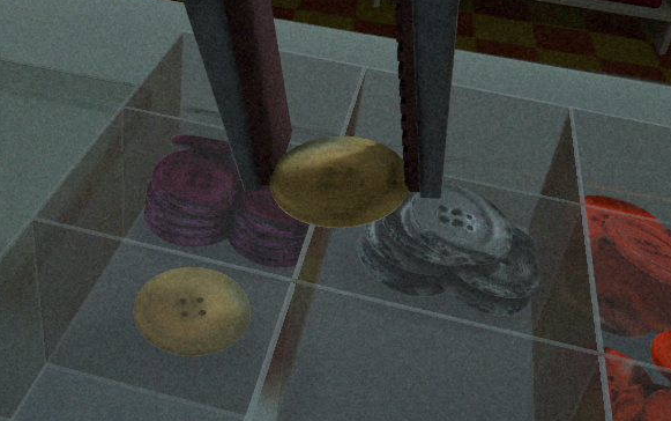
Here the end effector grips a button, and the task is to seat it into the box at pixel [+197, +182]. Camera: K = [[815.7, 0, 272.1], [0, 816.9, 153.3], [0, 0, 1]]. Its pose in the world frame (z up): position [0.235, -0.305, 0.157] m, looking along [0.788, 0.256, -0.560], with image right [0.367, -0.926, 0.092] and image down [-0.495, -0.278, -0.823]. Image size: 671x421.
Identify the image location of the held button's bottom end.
(339, 185)

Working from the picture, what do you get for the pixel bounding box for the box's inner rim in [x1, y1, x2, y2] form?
[34, 107, 334, 278]

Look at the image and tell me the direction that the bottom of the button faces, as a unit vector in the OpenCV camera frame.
[0.08, 0.81, 0.58]

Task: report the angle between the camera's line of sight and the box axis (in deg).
54

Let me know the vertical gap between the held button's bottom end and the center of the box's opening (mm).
8

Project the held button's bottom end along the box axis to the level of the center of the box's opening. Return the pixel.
(334, 213)

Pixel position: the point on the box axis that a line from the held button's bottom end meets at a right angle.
(198, 154)

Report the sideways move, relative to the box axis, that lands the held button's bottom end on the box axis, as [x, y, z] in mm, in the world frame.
[-4.4, 31.6, 0.0]

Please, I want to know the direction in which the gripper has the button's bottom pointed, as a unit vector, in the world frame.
[0.08, -0.15, -0.99]

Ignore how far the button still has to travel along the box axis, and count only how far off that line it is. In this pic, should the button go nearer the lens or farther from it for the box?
Farther

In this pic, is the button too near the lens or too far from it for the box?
Too near

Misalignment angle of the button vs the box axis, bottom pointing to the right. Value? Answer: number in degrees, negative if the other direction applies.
10

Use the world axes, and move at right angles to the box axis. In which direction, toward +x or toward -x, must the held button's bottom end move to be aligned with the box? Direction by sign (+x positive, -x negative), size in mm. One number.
-4

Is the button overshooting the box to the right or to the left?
right

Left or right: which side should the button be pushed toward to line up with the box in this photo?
left
